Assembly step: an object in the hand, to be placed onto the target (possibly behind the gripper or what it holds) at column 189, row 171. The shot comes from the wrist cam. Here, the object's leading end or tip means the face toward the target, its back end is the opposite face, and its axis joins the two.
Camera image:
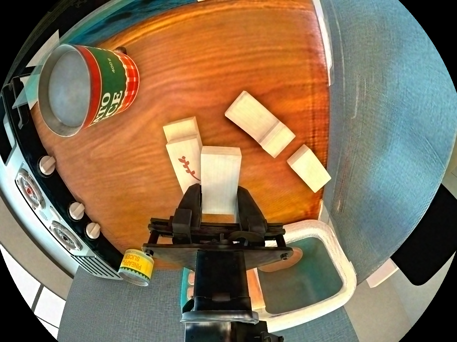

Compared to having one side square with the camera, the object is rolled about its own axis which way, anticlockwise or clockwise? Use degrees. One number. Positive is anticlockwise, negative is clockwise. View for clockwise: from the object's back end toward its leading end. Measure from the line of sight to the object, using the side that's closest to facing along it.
-2.2
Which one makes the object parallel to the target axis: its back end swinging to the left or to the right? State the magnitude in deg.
Right, 0.4°
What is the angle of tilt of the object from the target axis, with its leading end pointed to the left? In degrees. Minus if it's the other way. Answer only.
-0.4
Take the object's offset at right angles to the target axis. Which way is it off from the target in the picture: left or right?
Right
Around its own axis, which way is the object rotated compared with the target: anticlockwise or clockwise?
Clockwise
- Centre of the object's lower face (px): (219, 178)
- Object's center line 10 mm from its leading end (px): (219, 185)
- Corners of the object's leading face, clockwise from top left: (202, 145), (239, 147), (233, 204), (203, 202)
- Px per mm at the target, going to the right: 1.1
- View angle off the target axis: 31.4°
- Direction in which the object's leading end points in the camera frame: [-0.04, -0.53, 0.85]
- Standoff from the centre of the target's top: 11.7 mm
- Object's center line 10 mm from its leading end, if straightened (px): (219, 184)
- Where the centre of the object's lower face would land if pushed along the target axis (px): (219, 171)
